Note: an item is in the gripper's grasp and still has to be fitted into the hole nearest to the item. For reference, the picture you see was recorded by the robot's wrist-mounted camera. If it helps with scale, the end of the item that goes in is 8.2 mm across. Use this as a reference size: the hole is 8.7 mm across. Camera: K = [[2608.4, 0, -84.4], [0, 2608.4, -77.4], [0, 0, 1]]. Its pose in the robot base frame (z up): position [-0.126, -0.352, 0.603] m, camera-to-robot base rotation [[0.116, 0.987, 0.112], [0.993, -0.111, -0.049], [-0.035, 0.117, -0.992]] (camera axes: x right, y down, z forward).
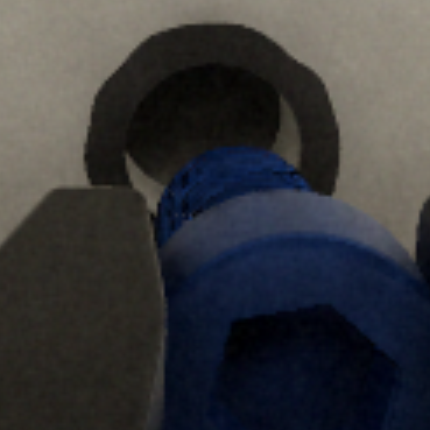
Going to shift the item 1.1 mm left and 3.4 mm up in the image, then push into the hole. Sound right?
Yes. It's already straight, so go ahead.
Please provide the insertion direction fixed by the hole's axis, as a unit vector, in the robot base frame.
[0.00, 0.00, -1.00]
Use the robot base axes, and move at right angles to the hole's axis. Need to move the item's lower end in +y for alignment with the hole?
No
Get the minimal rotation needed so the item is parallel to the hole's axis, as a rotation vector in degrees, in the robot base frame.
[0, 0, 0]
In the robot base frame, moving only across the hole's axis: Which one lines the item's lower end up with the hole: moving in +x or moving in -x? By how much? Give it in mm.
3.6 mm -x
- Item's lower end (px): x=236, y=222
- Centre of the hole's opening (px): x=212, y=150
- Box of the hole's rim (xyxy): [124, 63, 300, 235]
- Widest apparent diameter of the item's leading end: 165 px
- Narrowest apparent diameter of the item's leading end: 158 px
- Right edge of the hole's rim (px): x=301, y=151
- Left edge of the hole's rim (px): x=124, y=149
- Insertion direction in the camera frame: [0.04, -0.12, 0.99]
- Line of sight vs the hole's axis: 12 degrees
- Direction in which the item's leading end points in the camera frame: [0.03, -0.12, 0.99]
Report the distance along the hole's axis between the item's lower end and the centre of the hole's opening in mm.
Hard to tell from nearly end-on: roughly 0 to 12 mm. A side view would help.
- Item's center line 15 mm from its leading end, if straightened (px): x=265, y=300
